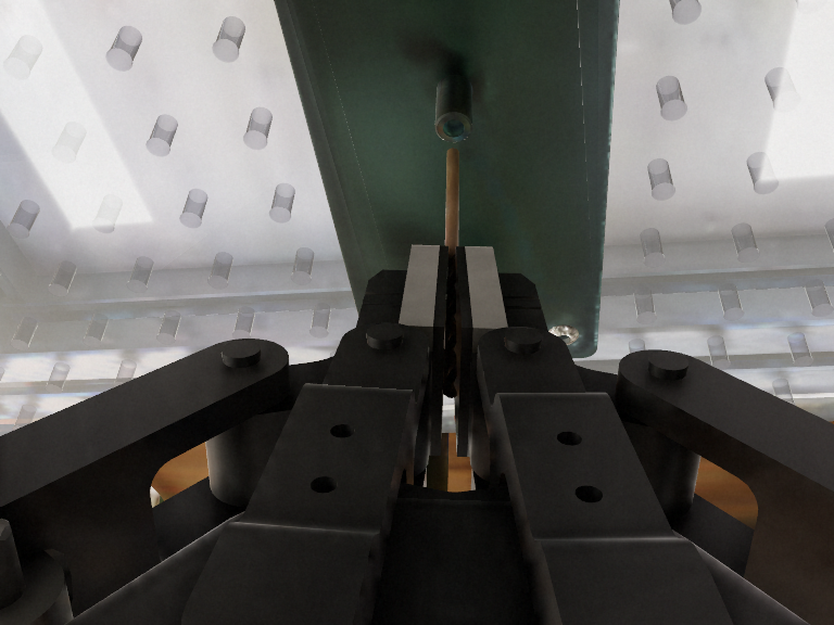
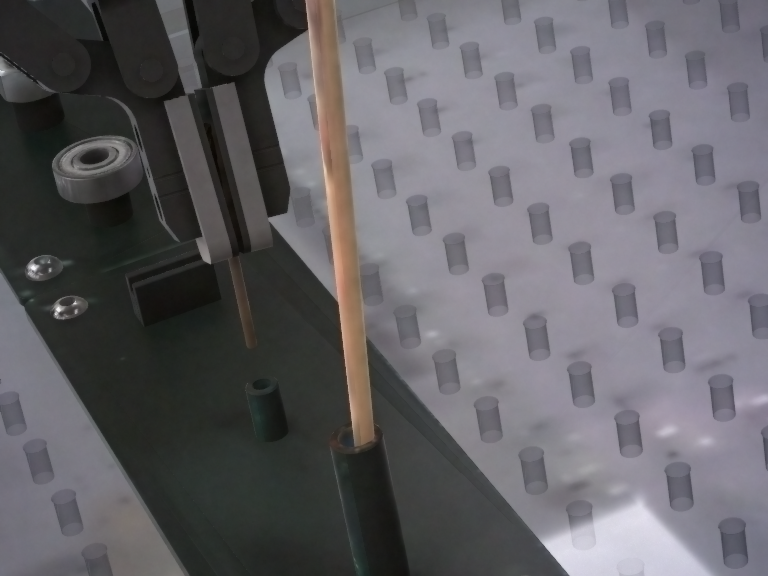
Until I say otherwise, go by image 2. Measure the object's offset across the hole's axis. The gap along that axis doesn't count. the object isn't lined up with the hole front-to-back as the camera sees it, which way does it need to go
forward, toward the camera
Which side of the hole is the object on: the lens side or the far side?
the far side
